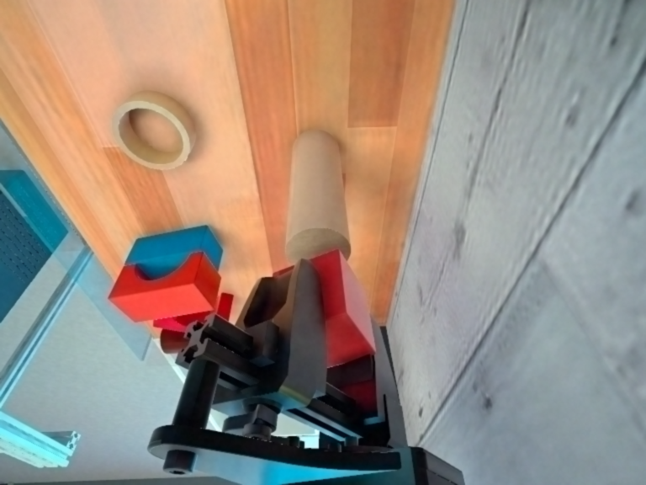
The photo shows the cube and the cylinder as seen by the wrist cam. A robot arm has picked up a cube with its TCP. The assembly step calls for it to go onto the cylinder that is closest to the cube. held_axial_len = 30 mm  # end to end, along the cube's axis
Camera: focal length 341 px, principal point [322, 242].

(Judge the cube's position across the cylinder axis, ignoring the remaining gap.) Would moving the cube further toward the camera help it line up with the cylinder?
Yes

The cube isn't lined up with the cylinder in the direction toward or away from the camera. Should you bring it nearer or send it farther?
Nearer

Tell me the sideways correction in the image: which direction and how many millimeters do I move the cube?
Left, 0.7 mm

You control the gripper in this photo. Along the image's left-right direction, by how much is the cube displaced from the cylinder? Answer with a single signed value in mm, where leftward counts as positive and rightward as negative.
-0.7 mm

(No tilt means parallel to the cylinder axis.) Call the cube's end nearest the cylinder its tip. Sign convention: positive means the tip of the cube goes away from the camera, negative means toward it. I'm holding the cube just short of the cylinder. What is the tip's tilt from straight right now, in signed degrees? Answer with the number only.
2
